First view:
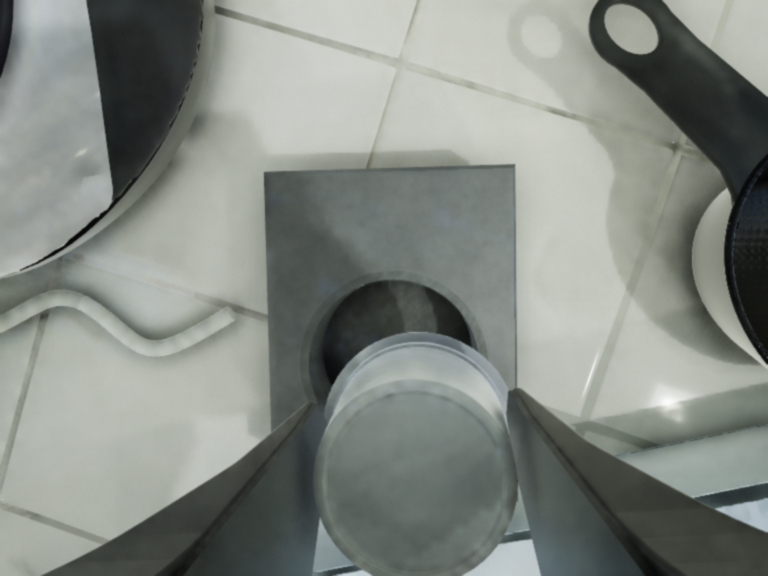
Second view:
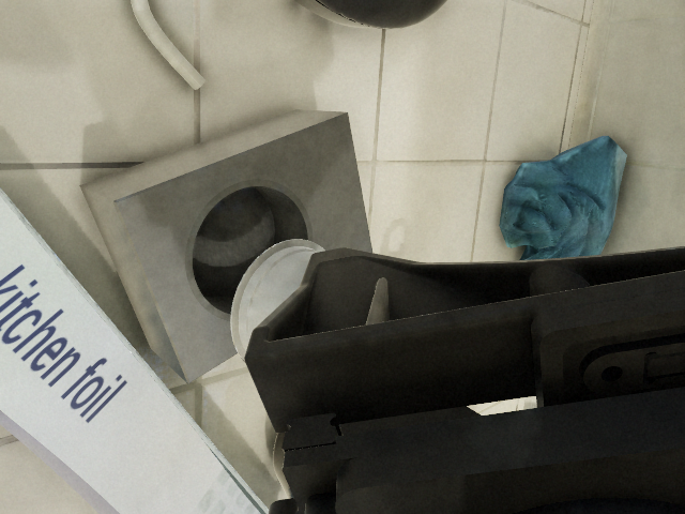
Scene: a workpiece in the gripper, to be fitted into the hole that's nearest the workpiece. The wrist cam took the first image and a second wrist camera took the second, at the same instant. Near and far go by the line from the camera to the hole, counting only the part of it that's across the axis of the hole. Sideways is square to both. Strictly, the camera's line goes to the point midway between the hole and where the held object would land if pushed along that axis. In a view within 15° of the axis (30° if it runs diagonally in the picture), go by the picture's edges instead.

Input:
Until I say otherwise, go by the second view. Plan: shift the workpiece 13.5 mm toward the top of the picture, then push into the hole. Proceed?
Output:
No. Swing the workpiece's tail end 4 deg toward the bottom of the picture and 2 deg toward the viewer, pivoting on its leading end. Then make that move, and guide it straight in.

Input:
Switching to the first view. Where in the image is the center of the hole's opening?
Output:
[393, 365]

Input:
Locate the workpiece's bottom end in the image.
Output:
[419, 429]

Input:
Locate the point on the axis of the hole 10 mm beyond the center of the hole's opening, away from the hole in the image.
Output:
[391, 370]

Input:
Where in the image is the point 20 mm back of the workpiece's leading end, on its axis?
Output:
[417, 447]

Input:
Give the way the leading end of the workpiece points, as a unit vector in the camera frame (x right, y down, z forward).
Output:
[0.09, 0.03, 1.00]

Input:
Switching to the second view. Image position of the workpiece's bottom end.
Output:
[289, 307]

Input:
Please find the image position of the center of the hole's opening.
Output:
[254, 252]

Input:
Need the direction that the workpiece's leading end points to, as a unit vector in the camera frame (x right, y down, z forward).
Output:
[-0.70, -0.18, 0.69]

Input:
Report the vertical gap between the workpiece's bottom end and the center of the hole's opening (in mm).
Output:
36.9 mm

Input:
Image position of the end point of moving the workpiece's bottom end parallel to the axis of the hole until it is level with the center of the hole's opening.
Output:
[239, 280]

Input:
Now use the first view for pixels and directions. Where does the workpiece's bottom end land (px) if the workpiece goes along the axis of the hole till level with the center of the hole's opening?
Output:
[419, 396]
